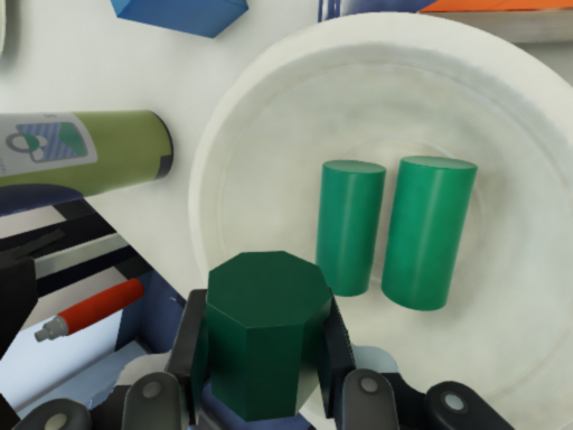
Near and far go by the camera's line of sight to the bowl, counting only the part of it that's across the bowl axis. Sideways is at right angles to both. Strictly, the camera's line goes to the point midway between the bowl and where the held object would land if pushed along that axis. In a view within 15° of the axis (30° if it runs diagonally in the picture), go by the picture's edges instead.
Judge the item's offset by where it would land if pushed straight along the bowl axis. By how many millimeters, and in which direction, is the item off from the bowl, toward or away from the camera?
24.6 mm away from the camera

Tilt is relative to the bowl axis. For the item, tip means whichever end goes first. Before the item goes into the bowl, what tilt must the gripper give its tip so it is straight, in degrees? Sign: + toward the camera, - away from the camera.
-6°
